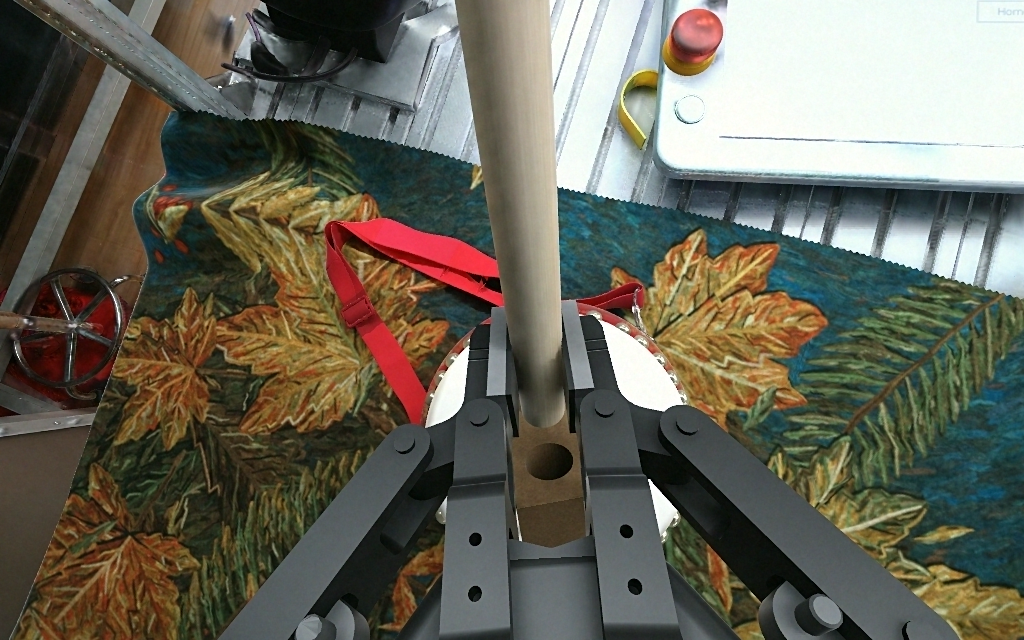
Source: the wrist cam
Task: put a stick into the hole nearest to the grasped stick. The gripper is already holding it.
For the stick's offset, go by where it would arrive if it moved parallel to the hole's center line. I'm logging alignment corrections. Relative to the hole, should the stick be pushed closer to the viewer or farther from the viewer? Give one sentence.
It should be pushed farther from the viewer.

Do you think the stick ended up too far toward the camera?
Yes

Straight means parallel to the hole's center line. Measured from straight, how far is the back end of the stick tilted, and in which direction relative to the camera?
13.6°, toward the camera
